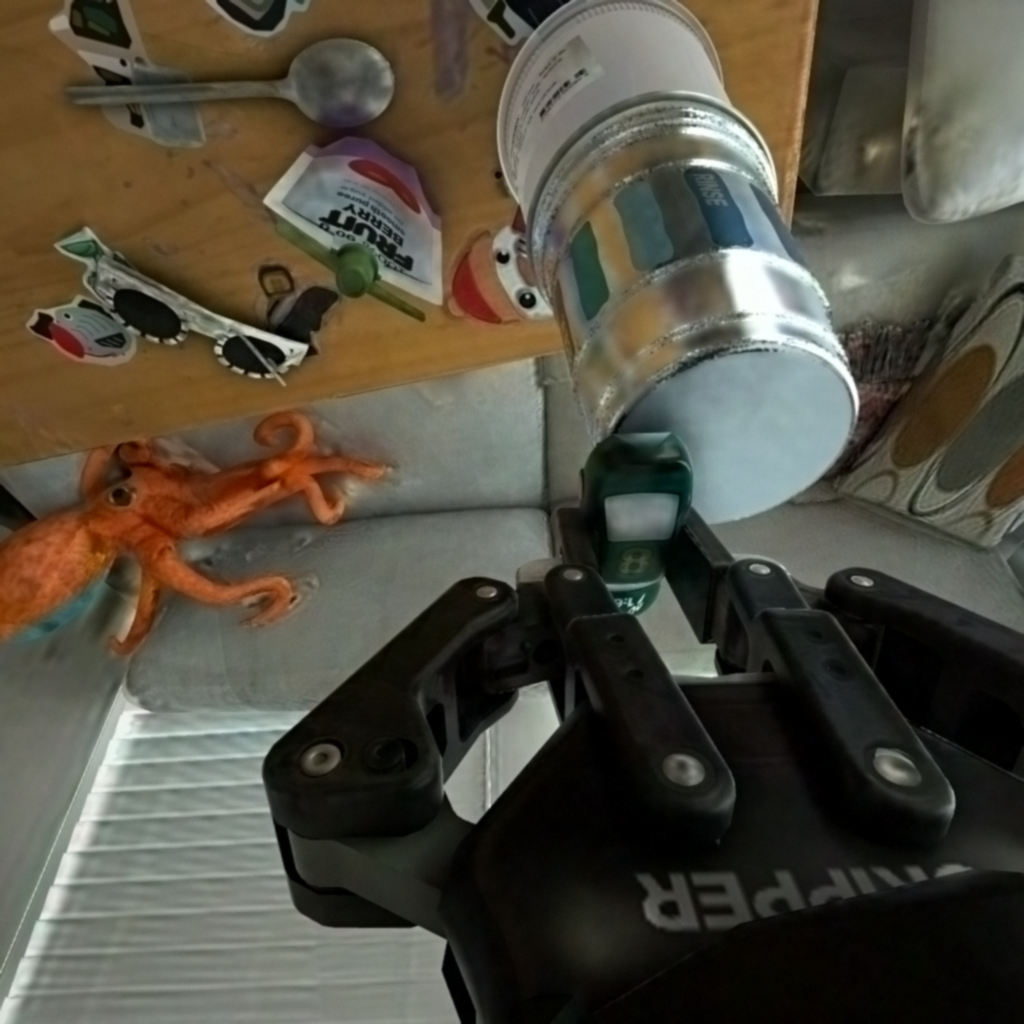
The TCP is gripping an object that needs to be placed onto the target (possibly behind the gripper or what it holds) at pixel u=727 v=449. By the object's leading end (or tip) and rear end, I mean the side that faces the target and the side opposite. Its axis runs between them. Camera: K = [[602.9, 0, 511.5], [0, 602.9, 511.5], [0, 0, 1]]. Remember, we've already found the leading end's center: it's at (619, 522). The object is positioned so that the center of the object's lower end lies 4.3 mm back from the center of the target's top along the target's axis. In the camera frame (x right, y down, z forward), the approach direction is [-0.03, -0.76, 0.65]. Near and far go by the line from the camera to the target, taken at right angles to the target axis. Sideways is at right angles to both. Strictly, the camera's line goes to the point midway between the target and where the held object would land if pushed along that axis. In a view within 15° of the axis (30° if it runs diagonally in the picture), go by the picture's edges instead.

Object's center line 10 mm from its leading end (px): (624, 550)
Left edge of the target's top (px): (606, 482)
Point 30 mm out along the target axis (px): (761, 539)
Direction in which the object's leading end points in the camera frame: [-0.03, -0.77, 0.64]
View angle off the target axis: 47.5 deg
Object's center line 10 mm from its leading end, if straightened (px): (624, 550)
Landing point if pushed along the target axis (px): (617, 510)
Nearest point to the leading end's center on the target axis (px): (731, 461)
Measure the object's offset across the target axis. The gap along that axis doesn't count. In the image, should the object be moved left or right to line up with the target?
Right
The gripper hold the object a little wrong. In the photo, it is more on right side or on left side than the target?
Left side
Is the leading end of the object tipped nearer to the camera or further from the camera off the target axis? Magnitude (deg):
1.2 deg nearer
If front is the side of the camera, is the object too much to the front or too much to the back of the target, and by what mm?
Too much to the back, 12.9 mm.
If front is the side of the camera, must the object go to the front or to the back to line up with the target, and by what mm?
To the front, 12.9 mm.
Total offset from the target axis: 35.2 mm
